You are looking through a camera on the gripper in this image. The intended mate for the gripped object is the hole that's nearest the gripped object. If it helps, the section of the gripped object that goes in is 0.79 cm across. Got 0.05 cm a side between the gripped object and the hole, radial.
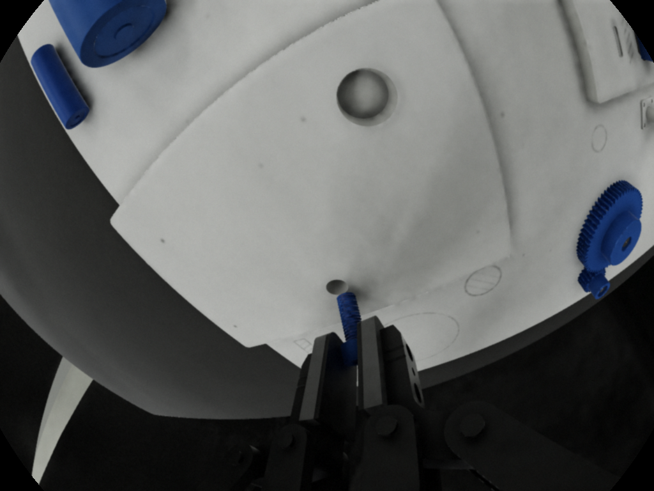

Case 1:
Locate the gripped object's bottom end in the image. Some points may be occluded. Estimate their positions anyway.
(346, 296)
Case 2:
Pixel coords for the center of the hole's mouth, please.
(337, 287)
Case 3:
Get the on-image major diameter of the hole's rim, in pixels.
22 px
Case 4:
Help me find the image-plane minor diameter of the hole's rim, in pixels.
15 px
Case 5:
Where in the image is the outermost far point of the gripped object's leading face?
(345, 301)
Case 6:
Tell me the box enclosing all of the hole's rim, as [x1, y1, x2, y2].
[326, 280, 347, 294]
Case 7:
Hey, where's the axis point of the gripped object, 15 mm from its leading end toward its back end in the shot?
(353, 330)
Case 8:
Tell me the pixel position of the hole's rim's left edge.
(326, 287)
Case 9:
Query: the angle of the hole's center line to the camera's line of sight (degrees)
47 degrees
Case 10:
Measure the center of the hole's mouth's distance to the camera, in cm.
10.8 cm
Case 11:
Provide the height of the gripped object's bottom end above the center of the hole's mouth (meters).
0.0035 m
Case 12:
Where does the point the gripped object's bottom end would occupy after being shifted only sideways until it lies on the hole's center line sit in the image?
(337, 293)
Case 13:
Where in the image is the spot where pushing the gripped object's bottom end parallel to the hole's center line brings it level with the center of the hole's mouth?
(345, 290)
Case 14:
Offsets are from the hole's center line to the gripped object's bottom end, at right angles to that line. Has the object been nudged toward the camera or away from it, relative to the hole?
Away from it
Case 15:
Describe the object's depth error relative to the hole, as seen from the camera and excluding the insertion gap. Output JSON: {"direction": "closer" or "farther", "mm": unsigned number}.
{"direction": "farther", "mm": 1.9}
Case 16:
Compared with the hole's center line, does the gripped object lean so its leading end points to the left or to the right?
Left
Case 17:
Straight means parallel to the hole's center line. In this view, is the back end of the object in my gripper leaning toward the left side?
No
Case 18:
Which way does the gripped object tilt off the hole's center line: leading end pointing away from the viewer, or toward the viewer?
Toward
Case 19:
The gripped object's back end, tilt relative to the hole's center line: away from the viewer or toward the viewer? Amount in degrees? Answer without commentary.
Away, 15 degrees
